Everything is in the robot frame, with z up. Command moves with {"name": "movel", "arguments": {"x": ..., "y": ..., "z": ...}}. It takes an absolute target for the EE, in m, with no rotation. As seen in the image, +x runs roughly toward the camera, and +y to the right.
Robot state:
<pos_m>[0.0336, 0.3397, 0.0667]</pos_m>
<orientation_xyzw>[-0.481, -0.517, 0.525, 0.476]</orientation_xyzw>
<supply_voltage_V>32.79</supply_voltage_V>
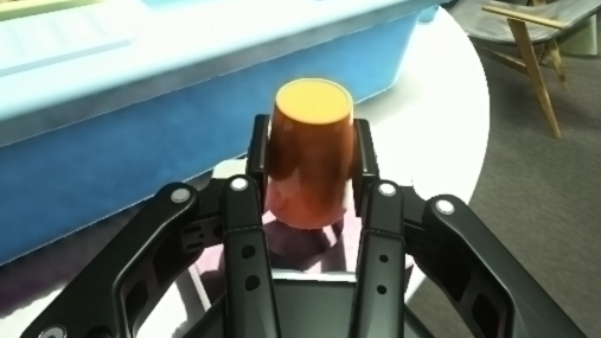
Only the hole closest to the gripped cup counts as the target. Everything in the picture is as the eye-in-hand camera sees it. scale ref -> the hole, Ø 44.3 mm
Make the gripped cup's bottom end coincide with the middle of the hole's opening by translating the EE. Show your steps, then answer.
Now at [0.0336, 0.3397, 0.0667]
Move by [0.0001, -0.0038, -0.0168]
x: 0.0336 + 0.0001 = 0.0337
y: 0.3397 - 0.0038 = 0.3359
z: 0.0667 - 0.0168 = 0.0499
Final answer: {"name": "movel", "arguments": {"x": 0.0337, "y": 0.3359, "z": 0.0499}}

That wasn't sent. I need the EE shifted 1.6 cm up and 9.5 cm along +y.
{"name": "movel", "arguments": {"x": 0.0336, "y": 0.4347, "z": 0.0827}}
